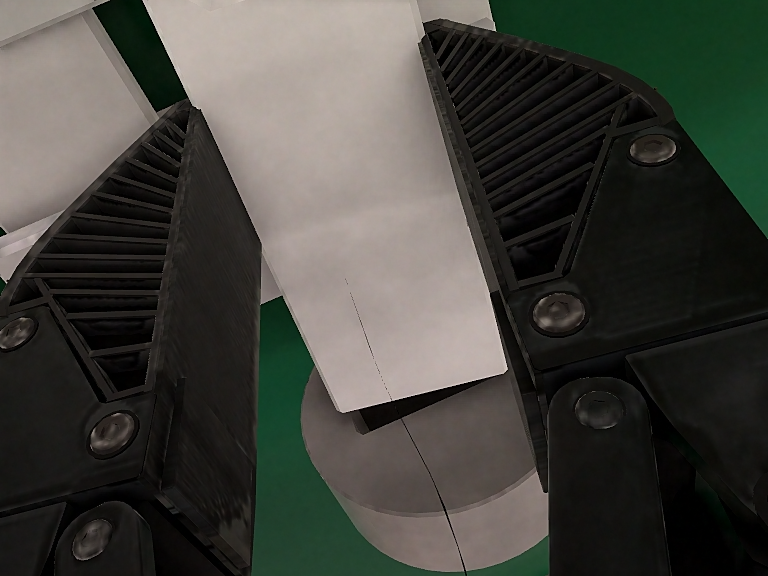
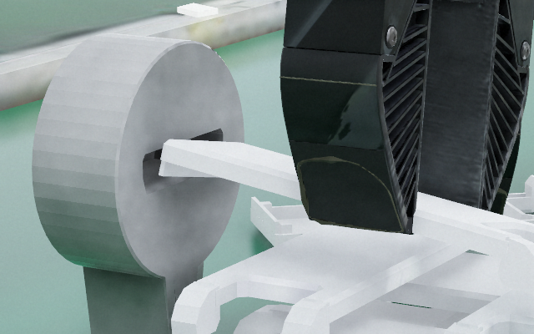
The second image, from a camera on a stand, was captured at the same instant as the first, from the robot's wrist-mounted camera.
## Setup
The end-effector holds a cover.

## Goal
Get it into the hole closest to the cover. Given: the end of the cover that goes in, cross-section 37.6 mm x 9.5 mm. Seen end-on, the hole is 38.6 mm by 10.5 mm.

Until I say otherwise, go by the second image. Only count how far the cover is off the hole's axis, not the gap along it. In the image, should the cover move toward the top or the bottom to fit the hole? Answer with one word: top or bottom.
bottom

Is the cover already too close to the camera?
No

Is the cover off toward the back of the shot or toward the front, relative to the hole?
Toward the back

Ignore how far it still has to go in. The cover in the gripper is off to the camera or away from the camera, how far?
Away from the camera, 2.0 mm.

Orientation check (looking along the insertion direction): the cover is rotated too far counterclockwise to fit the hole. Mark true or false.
False

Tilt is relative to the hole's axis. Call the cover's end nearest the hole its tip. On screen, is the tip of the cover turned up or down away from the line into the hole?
up

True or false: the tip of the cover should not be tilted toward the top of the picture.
True

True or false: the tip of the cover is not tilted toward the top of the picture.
False
